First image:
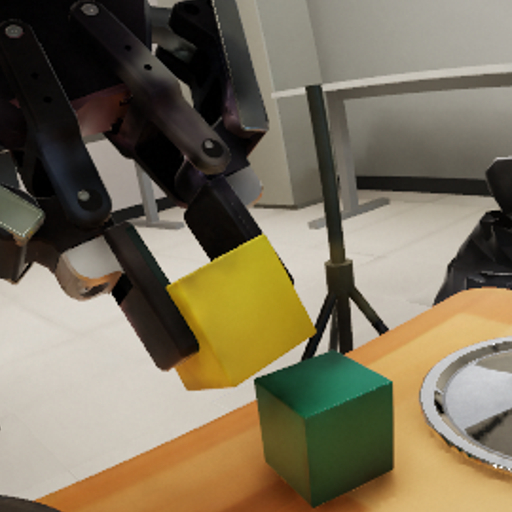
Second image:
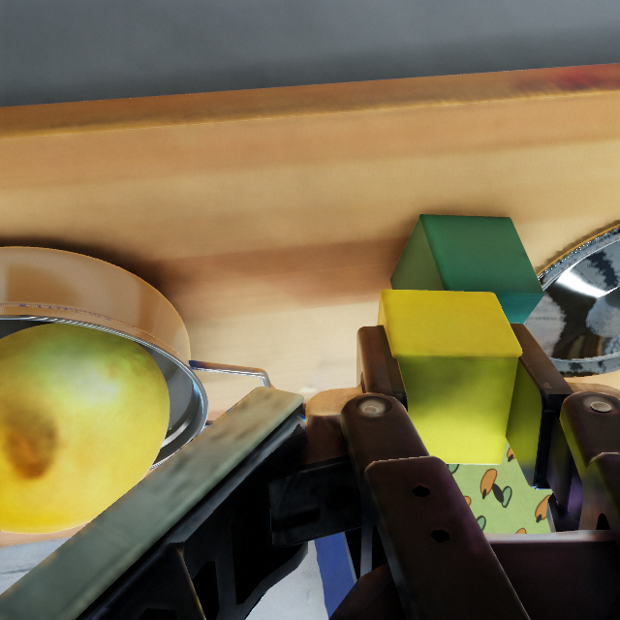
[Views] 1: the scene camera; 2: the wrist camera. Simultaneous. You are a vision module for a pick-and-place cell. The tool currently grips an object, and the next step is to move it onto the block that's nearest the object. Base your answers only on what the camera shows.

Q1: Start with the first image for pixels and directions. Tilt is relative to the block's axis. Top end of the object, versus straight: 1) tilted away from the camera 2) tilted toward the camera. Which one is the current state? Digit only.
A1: 1
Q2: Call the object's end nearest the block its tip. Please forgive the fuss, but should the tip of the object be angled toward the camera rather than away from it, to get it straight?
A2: No
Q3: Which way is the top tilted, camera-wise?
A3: Away from the camera.
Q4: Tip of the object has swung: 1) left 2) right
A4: 2
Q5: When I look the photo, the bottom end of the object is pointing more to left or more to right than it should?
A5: right
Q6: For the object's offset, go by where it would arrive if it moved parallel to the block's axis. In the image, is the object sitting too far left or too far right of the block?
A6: Left
